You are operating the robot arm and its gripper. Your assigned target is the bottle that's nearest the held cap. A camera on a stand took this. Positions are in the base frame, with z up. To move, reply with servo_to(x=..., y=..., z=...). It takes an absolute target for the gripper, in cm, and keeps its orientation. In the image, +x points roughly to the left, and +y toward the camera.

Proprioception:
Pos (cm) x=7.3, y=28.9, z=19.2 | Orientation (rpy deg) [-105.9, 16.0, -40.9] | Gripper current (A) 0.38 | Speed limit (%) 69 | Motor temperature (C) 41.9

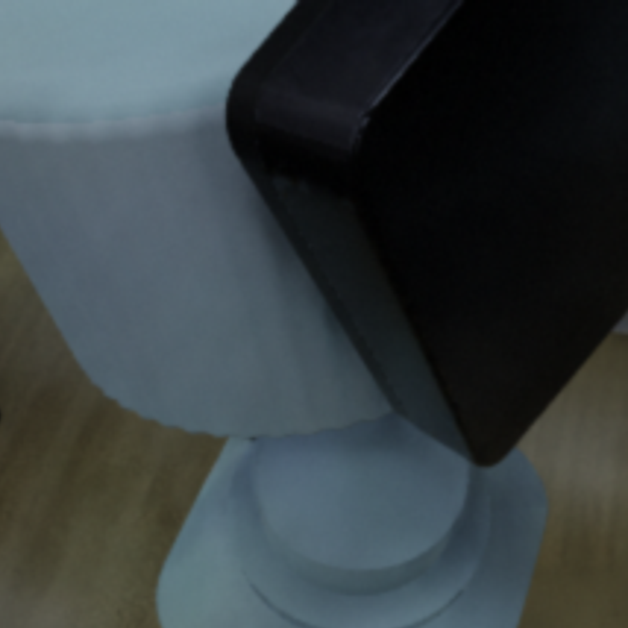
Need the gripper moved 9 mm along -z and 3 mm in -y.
servo_to(x=7.3, y=28.6, z=18.3)
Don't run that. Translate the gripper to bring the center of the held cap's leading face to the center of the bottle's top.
servo_to(x=6.7, y=29.0, z=15.8)
